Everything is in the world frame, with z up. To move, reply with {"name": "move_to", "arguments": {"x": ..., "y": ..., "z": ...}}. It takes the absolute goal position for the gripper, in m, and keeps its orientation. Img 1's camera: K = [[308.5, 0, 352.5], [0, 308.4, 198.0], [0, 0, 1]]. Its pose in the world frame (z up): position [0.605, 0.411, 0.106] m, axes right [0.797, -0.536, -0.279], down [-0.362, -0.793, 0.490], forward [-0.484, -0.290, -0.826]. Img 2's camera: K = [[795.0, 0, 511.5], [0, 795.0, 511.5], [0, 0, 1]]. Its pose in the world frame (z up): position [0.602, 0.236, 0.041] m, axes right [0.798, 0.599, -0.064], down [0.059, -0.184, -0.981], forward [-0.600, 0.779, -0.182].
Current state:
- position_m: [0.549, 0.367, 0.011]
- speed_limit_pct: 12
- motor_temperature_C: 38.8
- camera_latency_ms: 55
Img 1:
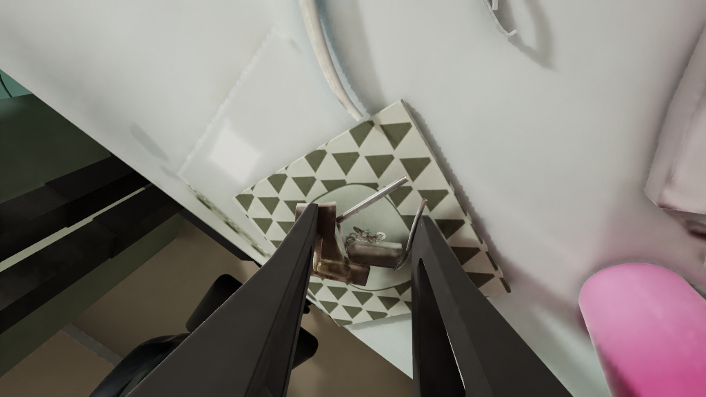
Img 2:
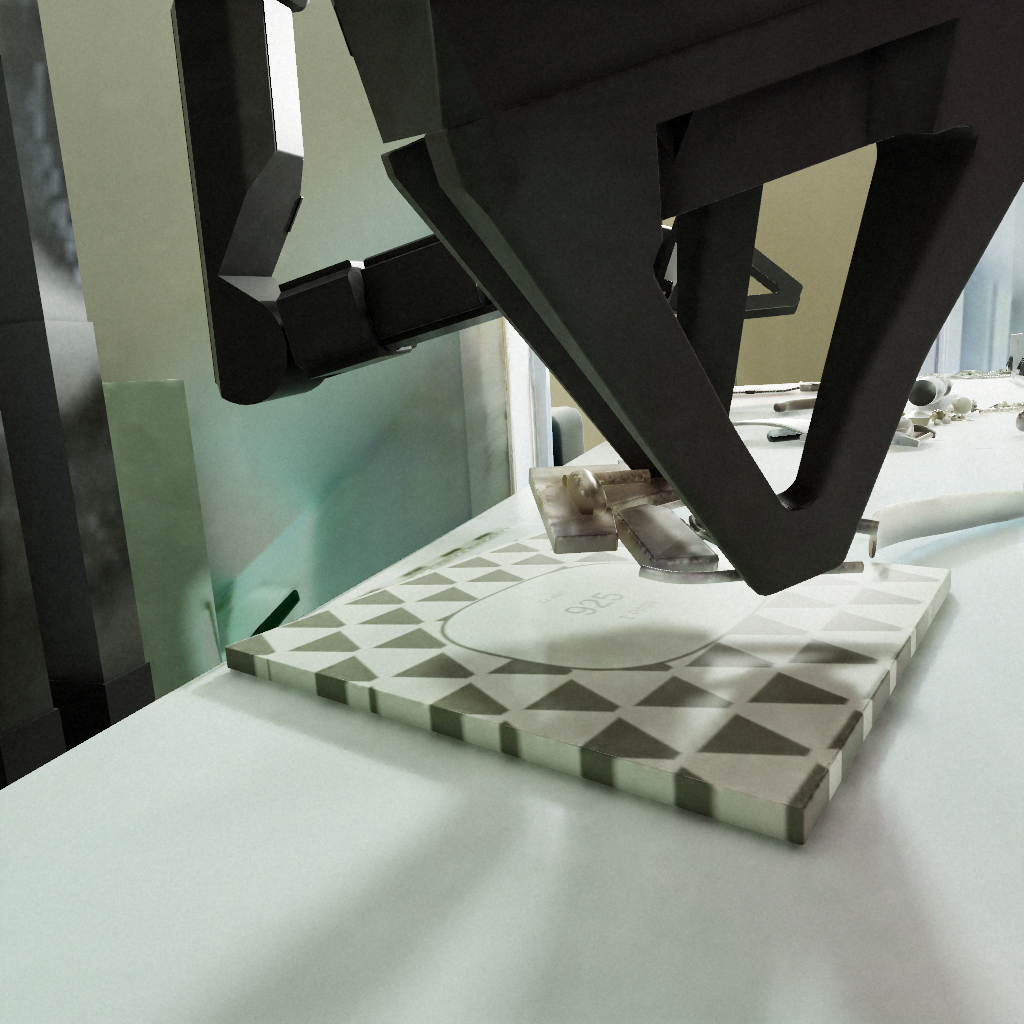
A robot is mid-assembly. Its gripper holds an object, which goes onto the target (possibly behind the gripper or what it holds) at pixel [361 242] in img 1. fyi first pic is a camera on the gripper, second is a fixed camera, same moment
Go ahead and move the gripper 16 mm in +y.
{"name": "move_to", "arguments": {"x": 0.549, "y": 0.383, "z": 0.011}}
